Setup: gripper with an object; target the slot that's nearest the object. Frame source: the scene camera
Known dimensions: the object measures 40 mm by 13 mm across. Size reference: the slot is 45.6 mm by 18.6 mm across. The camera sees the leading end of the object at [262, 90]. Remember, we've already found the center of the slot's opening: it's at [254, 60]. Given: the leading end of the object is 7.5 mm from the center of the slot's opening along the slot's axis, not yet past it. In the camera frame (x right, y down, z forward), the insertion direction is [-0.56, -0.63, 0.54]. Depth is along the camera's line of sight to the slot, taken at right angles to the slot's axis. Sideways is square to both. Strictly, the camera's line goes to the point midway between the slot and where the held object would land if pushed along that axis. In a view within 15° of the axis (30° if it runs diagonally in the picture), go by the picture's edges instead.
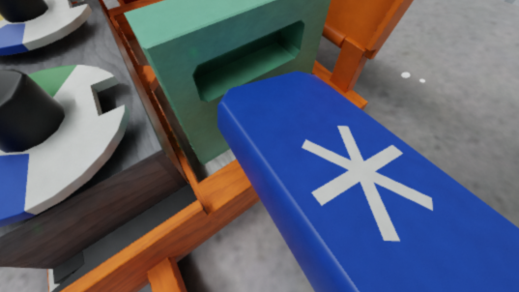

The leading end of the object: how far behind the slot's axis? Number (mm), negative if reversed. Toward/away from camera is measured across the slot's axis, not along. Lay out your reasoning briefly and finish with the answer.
Leading end at [262, 90], slot at [254, 60]
Gap along the axis ≈ 7.5 mm
Pushed straight in, it lands at [250, 78]
Its miss has a component of 9.6 px away from the viewer
Scale that way ≈ 1.59 px/mm
Offset = 9.6 / 1.59 = 6.0 mm
=> 6.0
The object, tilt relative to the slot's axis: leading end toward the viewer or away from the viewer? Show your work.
If it were straight, the object would be seen about 59° from end-on
It's seen about 50° from end-on
Its tail end leans 59 - 50 = 9° toward the viewer, so its leading end points away from the viewer
=> away
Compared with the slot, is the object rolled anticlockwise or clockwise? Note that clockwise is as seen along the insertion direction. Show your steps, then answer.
Across its leading end, its midline runs from [223, 101] to [295, 81]
Matched to the slot, that would run from [223, 108] to [295, 74]
So it's rolled about 12° clockwise
=> clockwise
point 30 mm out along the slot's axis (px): [312, 119]
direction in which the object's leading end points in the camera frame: [-0.50, -0.55, 0.67]
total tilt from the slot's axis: 10 deg
